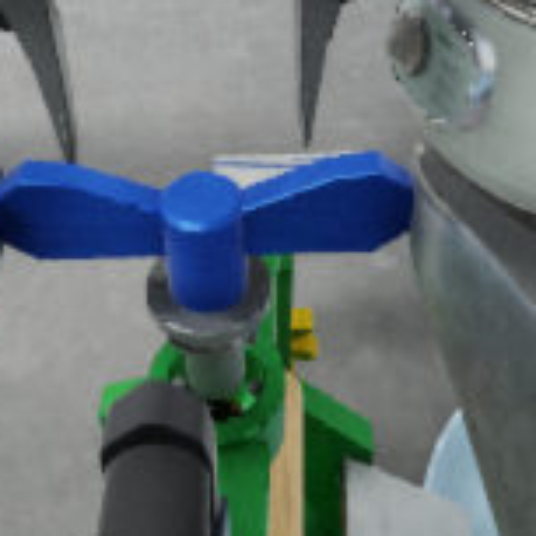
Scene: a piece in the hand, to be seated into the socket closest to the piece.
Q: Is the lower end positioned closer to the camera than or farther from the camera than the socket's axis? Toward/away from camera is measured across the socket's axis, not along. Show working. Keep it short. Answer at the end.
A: Lower end at (216, 377), socket at (216, 376)
Gap along the axis ≈ 2.7 mm
Pushed straight in, it lands at (216, 384)
Its miss has a component of 8.3 px closer to the camera
Scale that way ≈ 4.14 px/mm
Offset = 8.3 / 4.14 = 2.0 mm
Final answer: Closer
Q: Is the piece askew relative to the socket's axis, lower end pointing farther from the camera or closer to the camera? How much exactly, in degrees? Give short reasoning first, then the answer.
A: If it were straight, the piece would be seen about 32° from end-on
It's seen about 35° from end-on
Its back end leans 35 - 32 = 3° farther from the camera, so its lower end points closer to the camera
Final answer: Closer, 3°
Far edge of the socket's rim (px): (213, 336)
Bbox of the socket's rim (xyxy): [170, 337, 262, 419]
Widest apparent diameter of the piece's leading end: 57 px
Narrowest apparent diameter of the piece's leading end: 49 px
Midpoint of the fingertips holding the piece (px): (204, 184)
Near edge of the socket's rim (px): (219, 420)
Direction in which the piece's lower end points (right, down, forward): [0.04, 0.80, 0.60]
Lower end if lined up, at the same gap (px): (216, 369)
